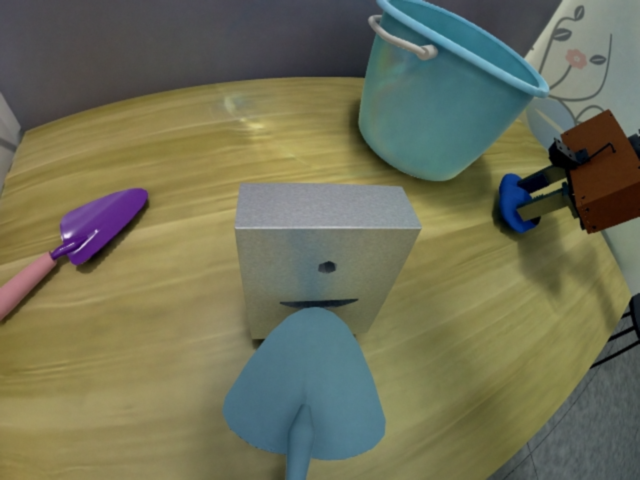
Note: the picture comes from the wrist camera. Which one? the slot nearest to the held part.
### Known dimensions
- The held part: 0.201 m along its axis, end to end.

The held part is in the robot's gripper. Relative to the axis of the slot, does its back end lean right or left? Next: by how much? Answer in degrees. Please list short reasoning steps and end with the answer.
Leading end at [319, 308]
50 mm back along its center line: [309, 381]
If it were straight, that would be at [330, 388]
The difference has a component of 19.1 px left
At about 1.97 px/mm, that's 19.1 / 1.97 = 9.7 mm
Its back end leans asin(9.7 / 50) = 11° that way, so its leading end points right
So: left, 11°

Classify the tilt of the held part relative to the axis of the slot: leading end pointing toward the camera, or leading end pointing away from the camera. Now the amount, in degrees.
away, 13°

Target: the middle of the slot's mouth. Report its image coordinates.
[319, 305]

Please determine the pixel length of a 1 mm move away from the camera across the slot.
0.8

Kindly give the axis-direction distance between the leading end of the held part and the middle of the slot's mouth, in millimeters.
2.0 mm

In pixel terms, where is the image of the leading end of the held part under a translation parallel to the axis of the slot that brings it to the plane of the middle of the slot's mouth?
[318, 305]

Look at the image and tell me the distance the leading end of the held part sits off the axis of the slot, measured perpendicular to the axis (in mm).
0.4 mm
